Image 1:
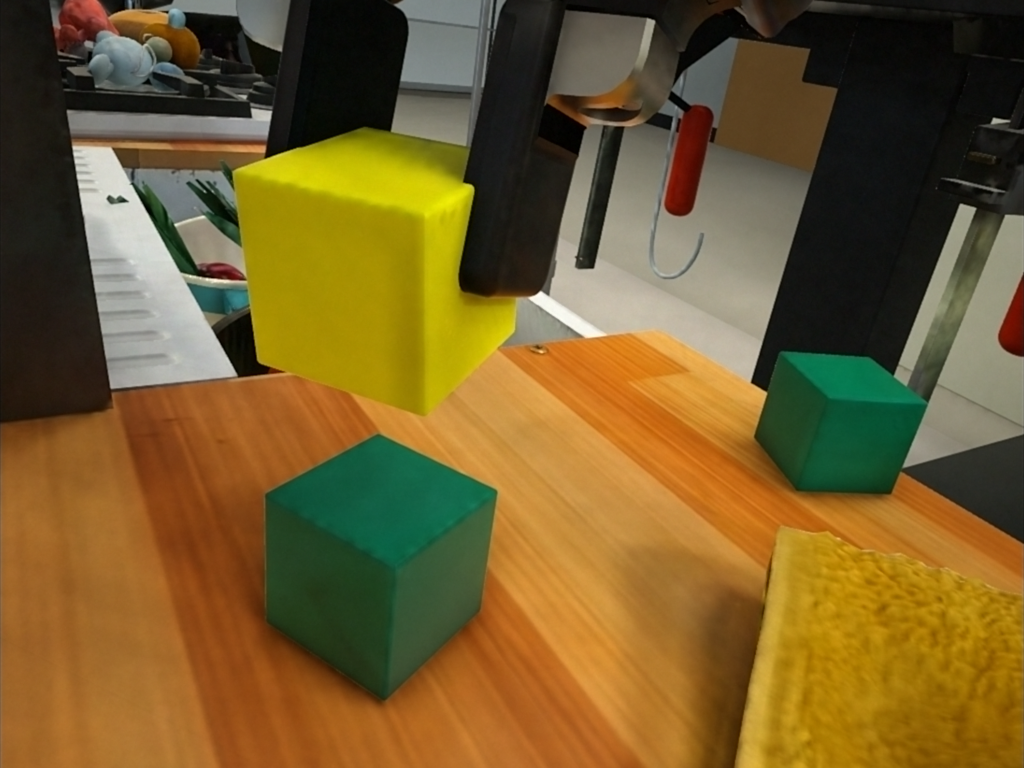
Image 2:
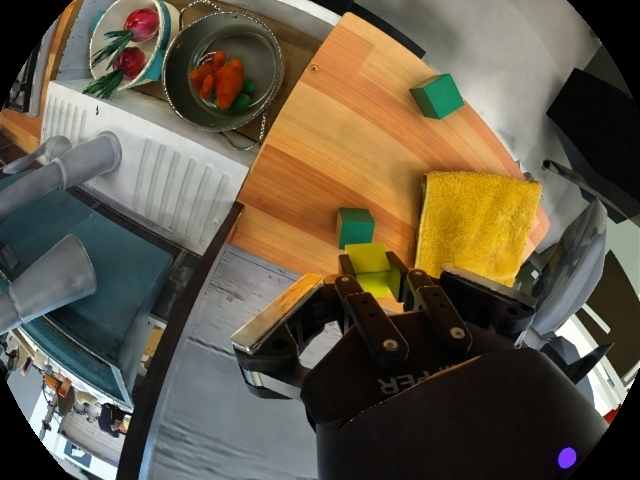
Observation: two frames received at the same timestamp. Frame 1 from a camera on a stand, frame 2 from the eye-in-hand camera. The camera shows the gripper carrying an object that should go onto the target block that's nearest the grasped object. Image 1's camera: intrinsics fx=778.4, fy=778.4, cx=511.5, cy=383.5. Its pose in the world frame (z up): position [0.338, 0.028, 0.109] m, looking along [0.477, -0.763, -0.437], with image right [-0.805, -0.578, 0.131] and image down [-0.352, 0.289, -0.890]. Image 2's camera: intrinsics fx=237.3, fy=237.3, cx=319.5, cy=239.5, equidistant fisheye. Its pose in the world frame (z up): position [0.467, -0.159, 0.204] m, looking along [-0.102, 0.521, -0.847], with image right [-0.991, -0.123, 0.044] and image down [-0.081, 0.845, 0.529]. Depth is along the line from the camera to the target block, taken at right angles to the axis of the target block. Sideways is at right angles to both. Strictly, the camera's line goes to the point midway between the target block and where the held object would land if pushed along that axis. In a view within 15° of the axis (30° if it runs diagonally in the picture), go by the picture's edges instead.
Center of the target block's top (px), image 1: [385, 490]
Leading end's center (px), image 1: [392, 347]
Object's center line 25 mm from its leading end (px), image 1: [388, 192]
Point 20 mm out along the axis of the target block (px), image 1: [393, 389]
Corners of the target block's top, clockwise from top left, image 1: [261, 492], [378, 430], [501, 489], [395, 569]
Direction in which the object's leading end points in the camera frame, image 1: [-0.06, 0.85, 0.53]
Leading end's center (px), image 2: [363, 257]
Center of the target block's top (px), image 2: [356, 236]
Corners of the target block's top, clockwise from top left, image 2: [342, 220], [376, 222], [370, 251], [338, 250]
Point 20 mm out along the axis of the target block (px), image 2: [361, 249]
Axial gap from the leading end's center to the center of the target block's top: 28.3 mm
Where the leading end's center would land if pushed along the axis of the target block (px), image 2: [357, 238]
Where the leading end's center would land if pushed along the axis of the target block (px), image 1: [382, 496]
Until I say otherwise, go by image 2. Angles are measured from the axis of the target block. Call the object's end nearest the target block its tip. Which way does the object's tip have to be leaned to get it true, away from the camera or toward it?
Away
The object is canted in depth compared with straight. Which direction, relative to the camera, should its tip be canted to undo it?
Away from the camera
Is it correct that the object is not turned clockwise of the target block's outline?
Yes
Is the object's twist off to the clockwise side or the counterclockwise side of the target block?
counterclockwise
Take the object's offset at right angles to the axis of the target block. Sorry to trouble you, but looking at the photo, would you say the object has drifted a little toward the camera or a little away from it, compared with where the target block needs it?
away
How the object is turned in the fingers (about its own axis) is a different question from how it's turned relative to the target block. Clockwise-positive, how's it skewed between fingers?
-1.9°
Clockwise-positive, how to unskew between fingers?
+1.9°
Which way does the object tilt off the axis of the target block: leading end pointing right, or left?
Right
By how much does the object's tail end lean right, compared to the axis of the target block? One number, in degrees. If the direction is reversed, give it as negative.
-3.4
